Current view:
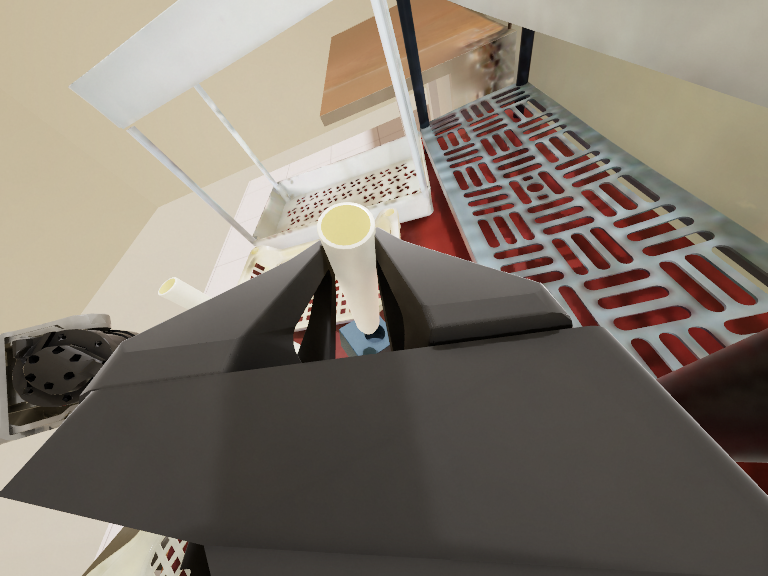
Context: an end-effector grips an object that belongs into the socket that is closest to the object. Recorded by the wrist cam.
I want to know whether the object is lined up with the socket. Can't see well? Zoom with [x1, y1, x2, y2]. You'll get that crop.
[320, 260, 430, 370]
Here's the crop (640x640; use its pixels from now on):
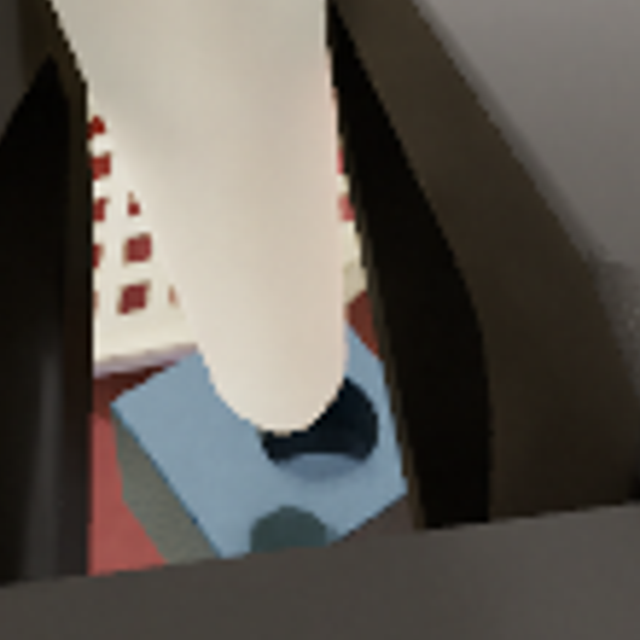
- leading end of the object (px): (284, 383)
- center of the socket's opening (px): (318, 424)
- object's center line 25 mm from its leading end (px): (274, 338)
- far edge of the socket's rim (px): (322, 370)
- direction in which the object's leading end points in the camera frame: [0.00, 0.39, 0.92]
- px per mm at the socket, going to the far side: 5.3
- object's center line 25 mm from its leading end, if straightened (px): (289, 296)
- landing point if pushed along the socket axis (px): (279, 464)

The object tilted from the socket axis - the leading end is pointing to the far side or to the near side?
far side

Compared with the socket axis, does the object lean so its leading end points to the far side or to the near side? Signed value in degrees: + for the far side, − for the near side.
+15

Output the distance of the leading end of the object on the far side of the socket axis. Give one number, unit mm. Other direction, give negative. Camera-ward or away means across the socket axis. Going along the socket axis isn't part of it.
-8

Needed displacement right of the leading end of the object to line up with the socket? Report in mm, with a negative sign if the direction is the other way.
+6

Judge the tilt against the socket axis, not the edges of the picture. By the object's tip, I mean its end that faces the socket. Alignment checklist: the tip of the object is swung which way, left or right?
right
